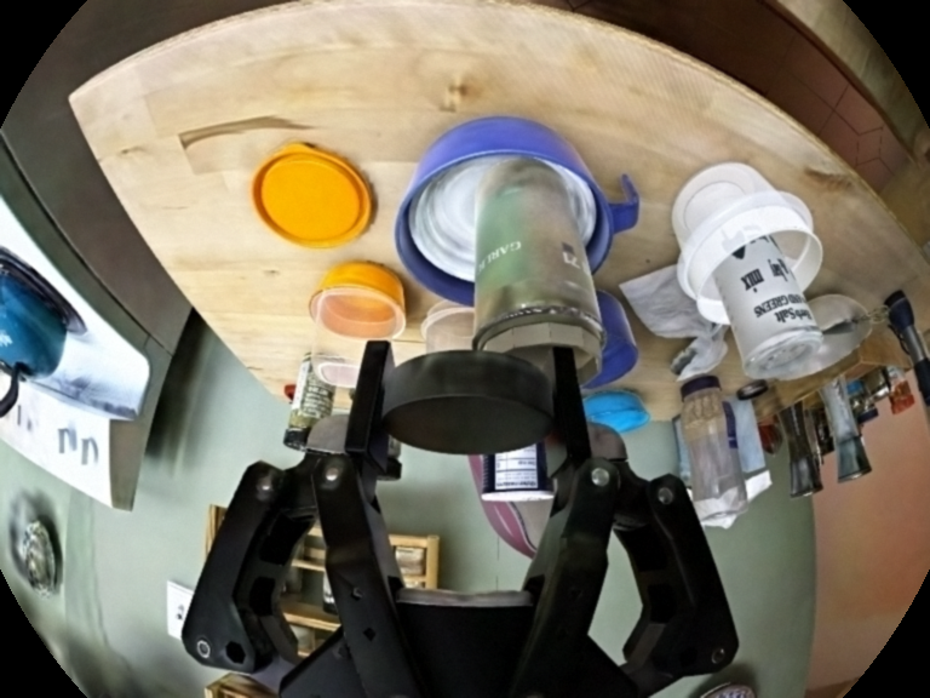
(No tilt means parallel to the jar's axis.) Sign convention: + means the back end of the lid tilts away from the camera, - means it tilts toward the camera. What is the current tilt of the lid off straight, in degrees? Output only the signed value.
-4
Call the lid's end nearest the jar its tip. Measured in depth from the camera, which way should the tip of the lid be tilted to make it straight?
Toward the camera
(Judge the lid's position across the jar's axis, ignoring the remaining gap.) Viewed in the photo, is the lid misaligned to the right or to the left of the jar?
Left
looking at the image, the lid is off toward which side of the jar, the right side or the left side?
the left side
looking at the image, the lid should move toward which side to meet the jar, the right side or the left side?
the right side
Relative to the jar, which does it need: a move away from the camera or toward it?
away
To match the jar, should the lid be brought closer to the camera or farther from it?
Farther
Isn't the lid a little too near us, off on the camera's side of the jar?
Yes
